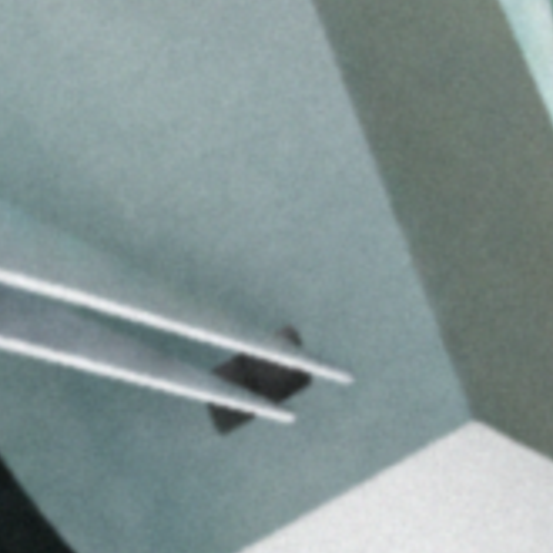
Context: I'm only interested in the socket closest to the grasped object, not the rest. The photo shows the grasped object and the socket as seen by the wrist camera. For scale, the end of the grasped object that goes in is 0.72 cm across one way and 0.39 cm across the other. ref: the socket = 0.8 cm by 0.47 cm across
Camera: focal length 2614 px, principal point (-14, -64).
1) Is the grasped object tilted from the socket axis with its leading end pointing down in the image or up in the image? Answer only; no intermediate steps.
up
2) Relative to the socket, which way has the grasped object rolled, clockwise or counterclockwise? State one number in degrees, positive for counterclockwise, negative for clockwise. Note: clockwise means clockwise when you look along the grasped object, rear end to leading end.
-3
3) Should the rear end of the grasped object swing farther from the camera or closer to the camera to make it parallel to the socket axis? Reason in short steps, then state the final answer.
Leading end at (320, 396)
20 mm back along its center line: (91, 310)
If it were straight, that would be at (135, 304)
The difference has a component of 40.0 px farther from the camera
At about 13.08 px/mm, that's 40.0 / 13.08 = 3.1 mm
Its rear end leans asin(3.1 / 20) = 9° that way, so its leading end points closer to the camera
=> closer
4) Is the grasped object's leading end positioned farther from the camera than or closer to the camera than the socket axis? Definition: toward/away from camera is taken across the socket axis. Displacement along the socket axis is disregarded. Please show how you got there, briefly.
Leading end at (320, 396), socket at (255, 379)
Gap along the axis ≈ 2.9 mm
Pushed straight in, it lands at (345, 409)
Its miss has a component of 93.1 px closer to the camera
Scale that way ≈ 12.63 px/mm
Offset = 93.1 / 12.63 = 7.4 mm
=> closer
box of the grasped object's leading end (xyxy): [284, 368, 356, 424]
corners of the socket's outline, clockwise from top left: (198, 377), (294, 320), (315, 381), (217, 439)
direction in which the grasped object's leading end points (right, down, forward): [0.74, 0.35, 0.57]
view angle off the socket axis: 37°
